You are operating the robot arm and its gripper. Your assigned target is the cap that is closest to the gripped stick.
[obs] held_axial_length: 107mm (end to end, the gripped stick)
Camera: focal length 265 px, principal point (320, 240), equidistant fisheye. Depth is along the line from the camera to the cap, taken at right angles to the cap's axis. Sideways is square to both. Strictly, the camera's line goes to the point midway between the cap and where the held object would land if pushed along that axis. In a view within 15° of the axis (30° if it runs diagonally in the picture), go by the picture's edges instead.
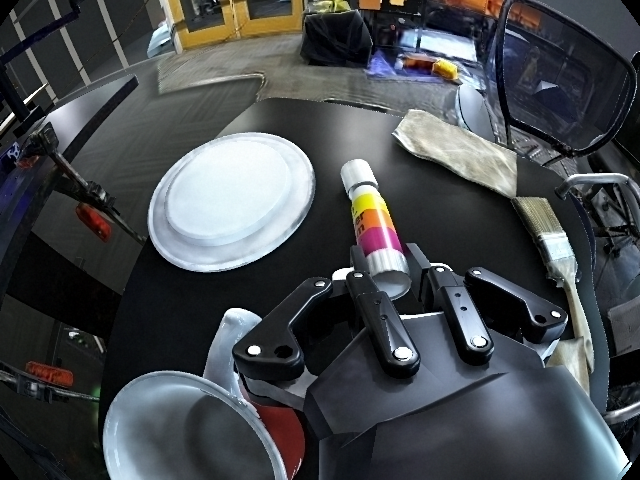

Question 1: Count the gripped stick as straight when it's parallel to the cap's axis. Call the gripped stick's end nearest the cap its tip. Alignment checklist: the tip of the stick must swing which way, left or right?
left
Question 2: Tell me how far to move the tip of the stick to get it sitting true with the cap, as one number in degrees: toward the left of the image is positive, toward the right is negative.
2°
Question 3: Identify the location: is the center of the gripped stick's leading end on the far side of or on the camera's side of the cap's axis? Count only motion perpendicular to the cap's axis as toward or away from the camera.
Camera's side
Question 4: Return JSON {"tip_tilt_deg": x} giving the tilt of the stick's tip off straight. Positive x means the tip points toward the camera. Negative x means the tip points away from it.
{"tip_tilt_deg": -22}
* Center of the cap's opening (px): (363, 191)
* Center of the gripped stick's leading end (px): (365, 196)
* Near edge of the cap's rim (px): (359, 182)
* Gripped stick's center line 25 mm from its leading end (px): (369, 211)
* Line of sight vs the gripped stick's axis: 31 deg
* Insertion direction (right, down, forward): [-0.19, -0.84, 0.51]
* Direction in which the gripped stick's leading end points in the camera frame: [0.00, -0.63, 0.77]
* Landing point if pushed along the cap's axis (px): (362, 189)
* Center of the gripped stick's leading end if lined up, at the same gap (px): (365, 198)
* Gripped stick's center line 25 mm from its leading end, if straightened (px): (373, 218)
